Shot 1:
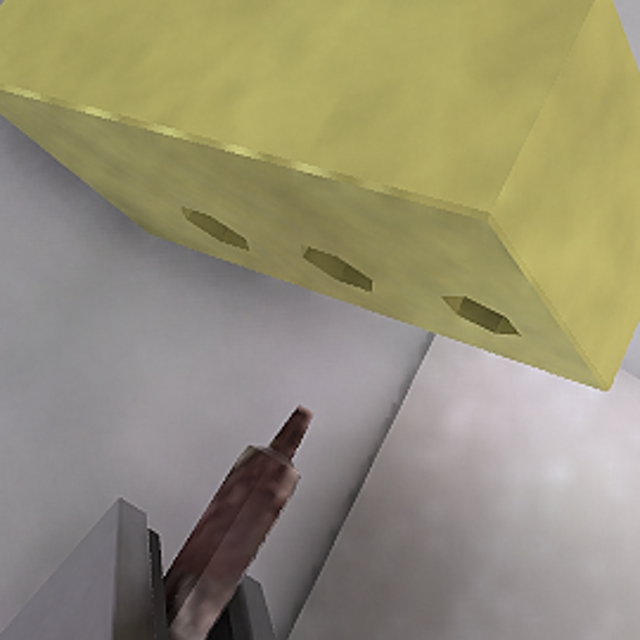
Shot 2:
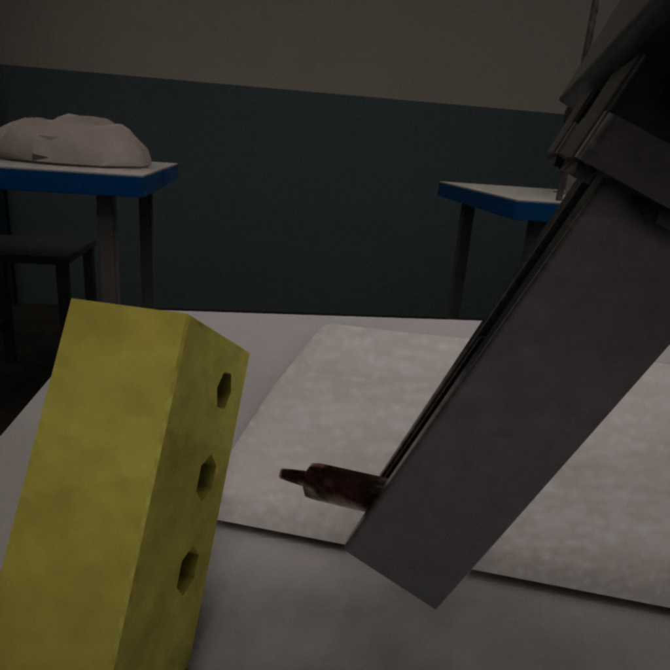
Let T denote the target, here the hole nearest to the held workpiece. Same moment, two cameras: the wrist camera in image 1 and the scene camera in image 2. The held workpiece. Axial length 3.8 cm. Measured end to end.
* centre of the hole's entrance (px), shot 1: [336, 268]
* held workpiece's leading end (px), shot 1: [306, 409]
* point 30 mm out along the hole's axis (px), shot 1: [216, 494]
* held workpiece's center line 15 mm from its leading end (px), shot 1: [237, 523]
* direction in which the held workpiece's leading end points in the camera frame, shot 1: [0.49, -0.80, 0.35]
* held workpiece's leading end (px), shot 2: [280, 473]
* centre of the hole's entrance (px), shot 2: [206, 477]
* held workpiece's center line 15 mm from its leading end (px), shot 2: [341, 487]
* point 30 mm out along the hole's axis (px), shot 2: [330, 500]
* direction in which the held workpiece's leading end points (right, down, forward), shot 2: [-0.96, -0.15, 0.25]
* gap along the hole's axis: 16.8 mm
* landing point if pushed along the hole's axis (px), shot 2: [214, 461]
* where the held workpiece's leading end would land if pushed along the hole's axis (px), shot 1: [370, 286]

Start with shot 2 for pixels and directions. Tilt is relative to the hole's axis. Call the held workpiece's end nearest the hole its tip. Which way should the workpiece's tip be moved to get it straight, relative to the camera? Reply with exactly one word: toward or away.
toward

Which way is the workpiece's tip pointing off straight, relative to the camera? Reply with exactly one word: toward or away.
away

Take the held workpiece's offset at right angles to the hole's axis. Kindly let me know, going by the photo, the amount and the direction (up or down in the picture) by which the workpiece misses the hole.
Up, 4.1 mm

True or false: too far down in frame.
False

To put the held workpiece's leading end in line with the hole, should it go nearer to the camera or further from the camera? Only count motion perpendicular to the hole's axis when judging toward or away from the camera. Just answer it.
nearer

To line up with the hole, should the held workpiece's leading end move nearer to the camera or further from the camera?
nearer
